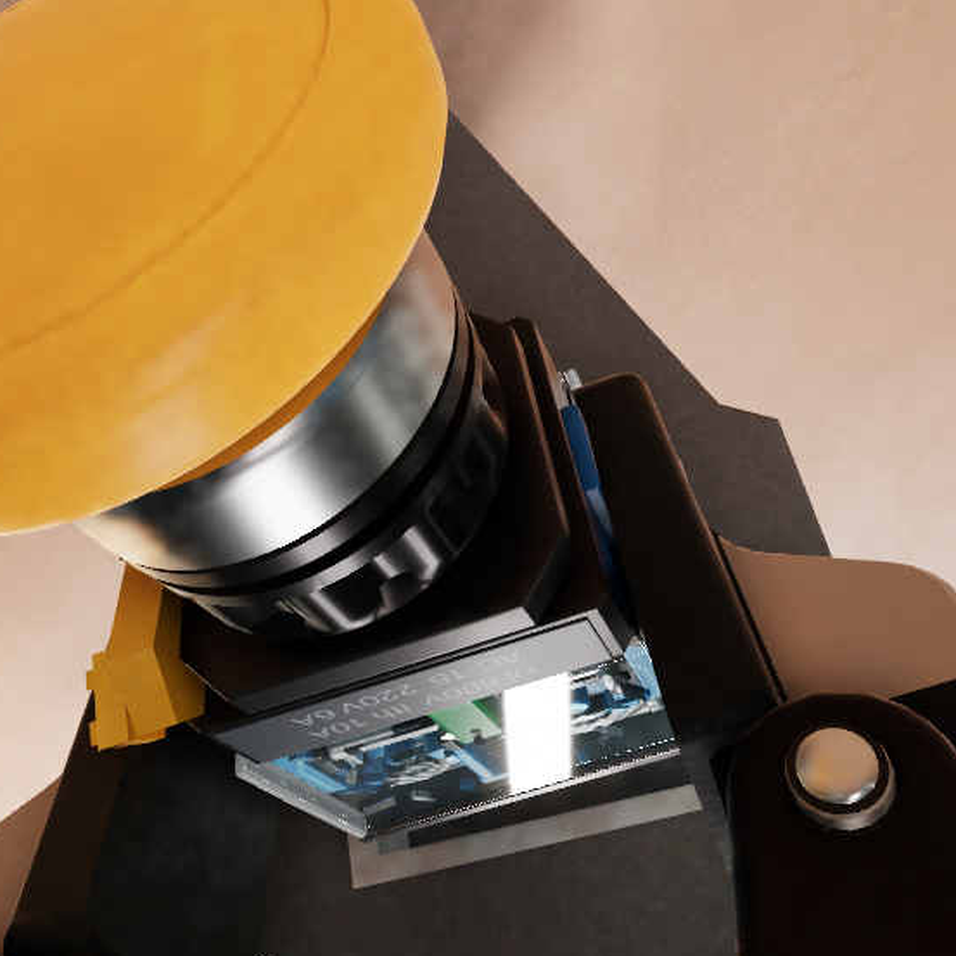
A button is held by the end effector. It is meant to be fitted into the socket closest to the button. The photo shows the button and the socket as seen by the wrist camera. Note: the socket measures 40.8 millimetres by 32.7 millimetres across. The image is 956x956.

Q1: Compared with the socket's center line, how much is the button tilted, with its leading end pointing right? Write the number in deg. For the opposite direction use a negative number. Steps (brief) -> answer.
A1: Leading end at (509, 658)
50 mm back along its center line: (294, 412)
If it were straight, that would be at (453, 519)
The difference has a component of 172.5 px left
At about 14.84 px/mm, that's 172.5 / 14.84 = 11.6 mm
Its tail end leans asin(11.6 / 50) = 13° that way, so its leading end points right
Final answer: 13

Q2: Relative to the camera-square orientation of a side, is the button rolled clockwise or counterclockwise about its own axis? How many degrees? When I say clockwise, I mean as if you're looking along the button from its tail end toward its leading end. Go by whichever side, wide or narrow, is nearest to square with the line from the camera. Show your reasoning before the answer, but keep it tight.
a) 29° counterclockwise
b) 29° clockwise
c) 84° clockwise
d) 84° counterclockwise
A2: Across its leading end, its midline runs from (355, 705) to (669, 609)
Square to the camera, that would run from (382, 783) to (626, 541)
So it's rolled about 29° clockwise
Final answer: b

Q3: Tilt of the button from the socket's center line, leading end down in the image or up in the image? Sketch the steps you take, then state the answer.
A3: Leading end at (509, 658)
50 mm back along its center line: (294, 412)
If it were straight, that would be at (453, 519)
The difference has a component of 124.9 px up in the image
At about 14.33 px/mm, that's 124.9 / 14.33 = 8.7 mm
Its tail end leans asin(8.7 / 50) = 10° that way, so its leading end points down in the image
Final answer: Down

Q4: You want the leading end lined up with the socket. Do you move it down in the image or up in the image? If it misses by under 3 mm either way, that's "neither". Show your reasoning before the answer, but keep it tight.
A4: Leading end at (509, 658), socket at (531, 655)
Gap along the axis ≈ 7.6 mm
Pushed straight in, it lands at (513, 669)
Its miss has a component of 14.2 px down in the image
Scale that way ≈ 9.18 px/mm
Offset = 14.2 / 9.18 = 1.5 mm
Final answer: neither

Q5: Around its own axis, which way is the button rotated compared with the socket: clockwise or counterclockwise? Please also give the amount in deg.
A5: Counterclockwise, 1°

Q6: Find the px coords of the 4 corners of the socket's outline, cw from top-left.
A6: (341, 556), (662, 483), (751, 770), (379, 855)

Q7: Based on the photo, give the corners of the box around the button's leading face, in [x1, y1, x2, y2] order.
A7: [347, 496, 713, 844]

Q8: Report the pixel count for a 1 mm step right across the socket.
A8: 8.7

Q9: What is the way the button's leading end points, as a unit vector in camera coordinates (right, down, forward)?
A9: [0.33, 0.61, 0.72]

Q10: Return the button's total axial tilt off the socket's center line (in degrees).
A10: 17°
